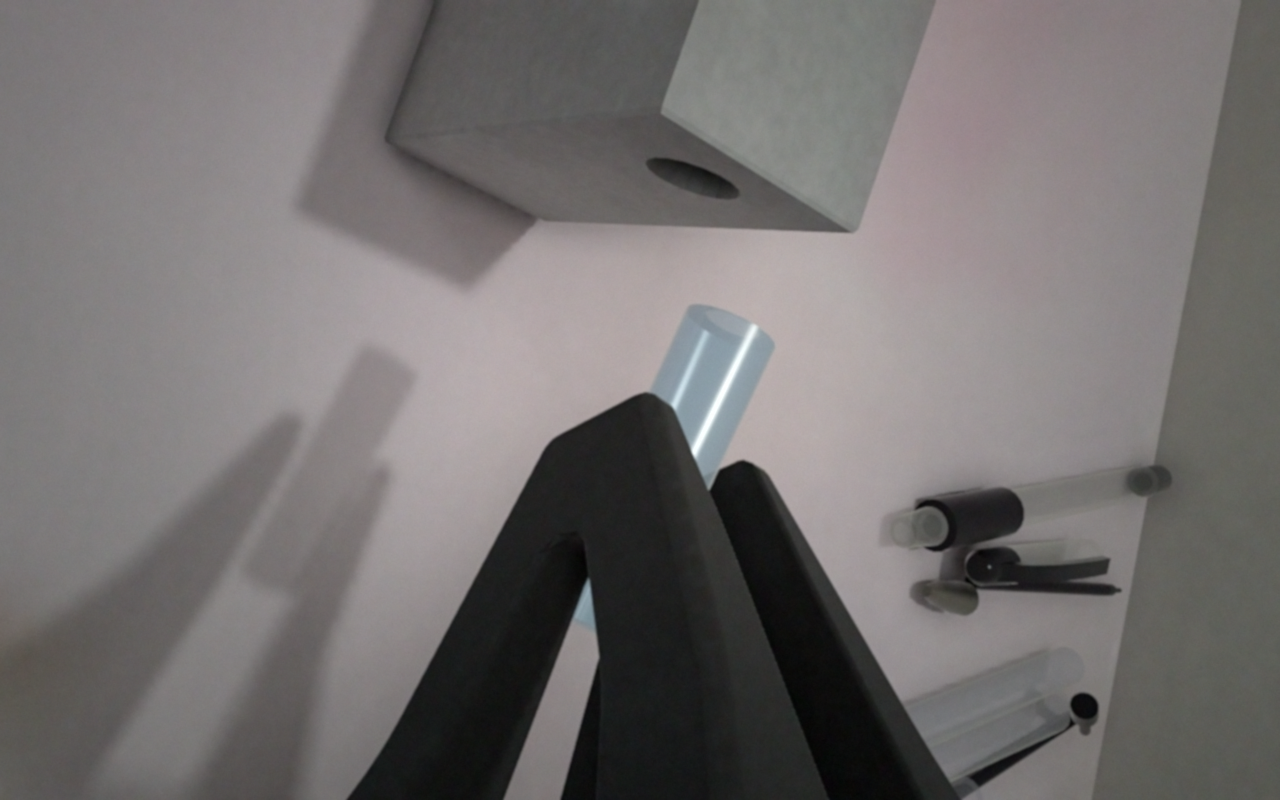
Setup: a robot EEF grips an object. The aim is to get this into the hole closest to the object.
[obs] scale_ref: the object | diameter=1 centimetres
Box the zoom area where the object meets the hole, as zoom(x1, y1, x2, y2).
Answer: zoom(520, 50, 990, 520)
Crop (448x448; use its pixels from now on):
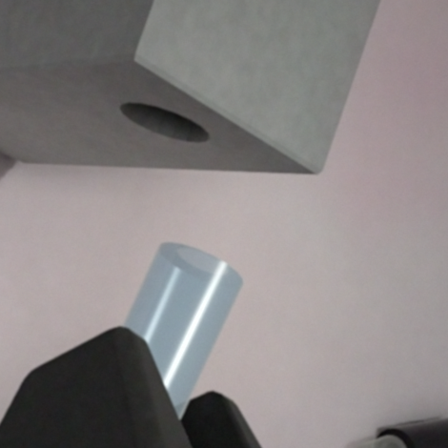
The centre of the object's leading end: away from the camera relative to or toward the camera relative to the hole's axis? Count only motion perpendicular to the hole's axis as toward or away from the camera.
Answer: Toward
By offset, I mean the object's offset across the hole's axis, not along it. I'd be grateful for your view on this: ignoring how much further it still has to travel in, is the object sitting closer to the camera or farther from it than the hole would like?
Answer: closer
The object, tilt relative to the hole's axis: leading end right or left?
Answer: Right
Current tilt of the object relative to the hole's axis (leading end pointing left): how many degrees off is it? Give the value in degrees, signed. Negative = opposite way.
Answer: -6
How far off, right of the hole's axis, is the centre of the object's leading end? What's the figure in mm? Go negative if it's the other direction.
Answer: 9
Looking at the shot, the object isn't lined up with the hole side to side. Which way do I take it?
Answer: Left
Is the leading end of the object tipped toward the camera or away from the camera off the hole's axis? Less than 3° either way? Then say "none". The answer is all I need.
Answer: Away
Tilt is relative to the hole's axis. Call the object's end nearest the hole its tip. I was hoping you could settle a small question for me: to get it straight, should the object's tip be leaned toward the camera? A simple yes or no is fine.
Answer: Yes
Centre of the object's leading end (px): (202, 261)
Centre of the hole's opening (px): (164, 123)
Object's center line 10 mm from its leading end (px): (164, 343)
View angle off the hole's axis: 75°
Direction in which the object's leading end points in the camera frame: [0.42, -0.89, 0.20]
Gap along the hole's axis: 14 mm
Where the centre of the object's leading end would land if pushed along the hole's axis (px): (243, 143)
